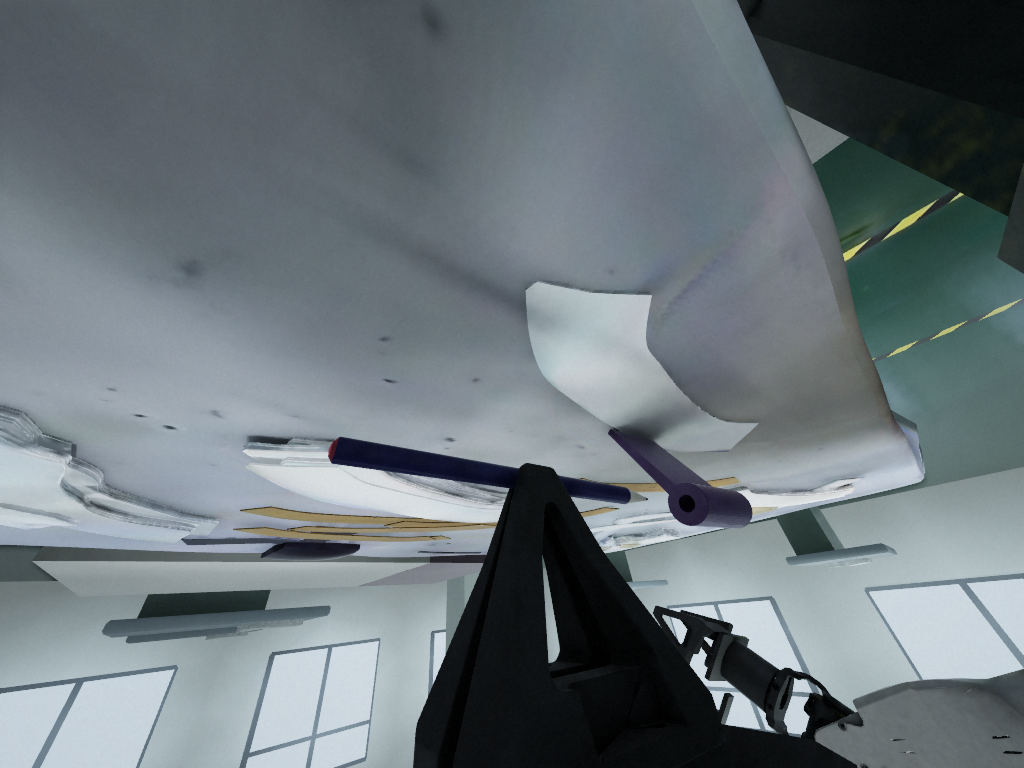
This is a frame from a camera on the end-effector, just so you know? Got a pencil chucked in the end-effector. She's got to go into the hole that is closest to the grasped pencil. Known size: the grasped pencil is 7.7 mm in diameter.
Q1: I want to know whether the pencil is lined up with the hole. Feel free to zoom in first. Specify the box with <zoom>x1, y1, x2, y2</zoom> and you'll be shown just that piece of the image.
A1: <zoom>600, 430, 710, 540</zoom>
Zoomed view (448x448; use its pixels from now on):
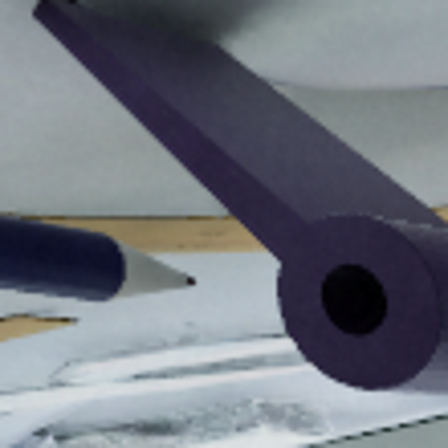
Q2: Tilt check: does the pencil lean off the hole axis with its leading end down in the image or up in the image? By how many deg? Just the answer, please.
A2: down, 1.5 deg
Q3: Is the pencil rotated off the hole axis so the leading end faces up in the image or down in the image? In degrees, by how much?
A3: down, 1.5 deg
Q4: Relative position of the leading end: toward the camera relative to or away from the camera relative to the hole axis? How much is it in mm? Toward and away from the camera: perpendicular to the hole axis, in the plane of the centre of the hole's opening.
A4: away, 2 mm
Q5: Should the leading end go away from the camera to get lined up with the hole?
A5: no
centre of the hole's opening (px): (353, 299)
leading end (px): (195, 282)
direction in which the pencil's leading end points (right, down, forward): [0.84, 0.27, 0.48]
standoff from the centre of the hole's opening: 29 mm
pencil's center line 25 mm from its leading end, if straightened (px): (51, 265)
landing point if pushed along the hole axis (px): (336, 298)
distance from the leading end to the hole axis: 2 mm
